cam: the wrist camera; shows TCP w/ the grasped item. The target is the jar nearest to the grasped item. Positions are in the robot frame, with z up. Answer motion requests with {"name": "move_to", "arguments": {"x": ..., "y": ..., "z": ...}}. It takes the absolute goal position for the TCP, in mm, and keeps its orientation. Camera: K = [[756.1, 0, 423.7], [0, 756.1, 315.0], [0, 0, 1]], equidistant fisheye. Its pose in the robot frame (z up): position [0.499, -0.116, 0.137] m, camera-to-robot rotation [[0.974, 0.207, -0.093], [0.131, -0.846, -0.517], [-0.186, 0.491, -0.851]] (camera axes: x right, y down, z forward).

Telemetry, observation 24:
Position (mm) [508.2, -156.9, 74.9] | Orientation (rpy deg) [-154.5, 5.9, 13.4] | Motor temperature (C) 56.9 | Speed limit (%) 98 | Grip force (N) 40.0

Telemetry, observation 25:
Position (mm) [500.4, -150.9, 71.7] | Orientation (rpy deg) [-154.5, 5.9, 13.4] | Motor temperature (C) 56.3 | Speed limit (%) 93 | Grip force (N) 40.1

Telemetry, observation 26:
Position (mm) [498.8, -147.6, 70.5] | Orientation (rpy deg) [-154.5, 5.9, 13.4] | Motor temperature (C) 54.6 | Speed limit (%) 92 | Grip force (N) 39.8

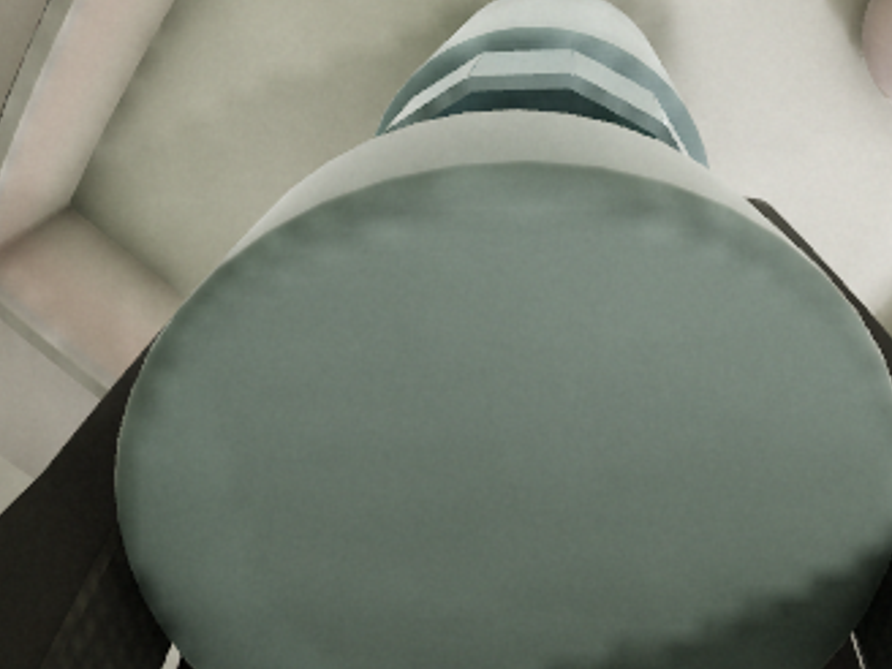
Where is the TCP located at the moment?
[498.8, -147.6, 70.5]

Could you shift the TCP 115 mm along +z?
{"name": "move_to", "arguments": {"x": 498.8, "y": -147.6, "z": 185.5}}

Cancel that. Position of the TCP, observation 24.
[508.2, -156.9, 74.9]

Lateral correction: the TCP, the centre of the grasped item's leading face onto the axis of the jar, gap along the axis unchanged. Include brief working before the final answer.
Now at [498.8, -147.6, 70.5]
Move by [-0.5, 0.1, 0.0]
x: 498.8 - 0.5 = 498.3
y: -147.6 + 0.1 = -147.5
z: 70.5 + 0.0 = 70.5
=> {"name": "move_to", "arguments": {"x": 498.3, "y": -147.5, "z": 70.5}}
